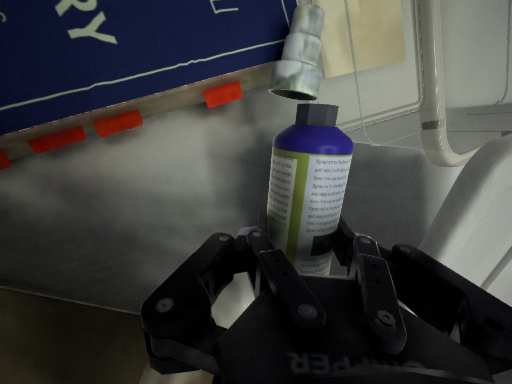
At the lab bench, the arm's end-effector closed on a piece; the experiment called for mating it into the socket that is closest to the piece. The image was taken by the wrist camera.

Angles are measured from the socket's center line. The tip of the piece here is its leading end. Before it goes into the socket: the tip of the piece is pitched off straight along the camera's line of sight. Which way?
Toward the lens
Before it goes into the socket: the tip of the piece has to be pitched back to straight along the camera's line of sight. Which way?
Away from the lens
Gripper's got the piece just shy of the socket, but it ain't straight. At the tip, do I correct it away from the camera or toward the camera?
Away
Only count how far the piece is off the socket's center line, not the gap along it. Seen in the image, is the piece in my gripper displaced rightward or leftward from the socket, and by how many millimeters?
Rightward, 16.6 mm
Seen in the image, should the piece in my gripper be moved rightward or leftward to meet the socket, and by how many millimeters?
Leftward, 16.6 mm
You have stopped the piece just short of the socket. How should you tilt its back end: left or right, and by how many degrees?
Left, 6°
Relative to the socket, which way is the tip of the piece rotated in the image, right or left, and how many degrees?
Left, 6 degrees
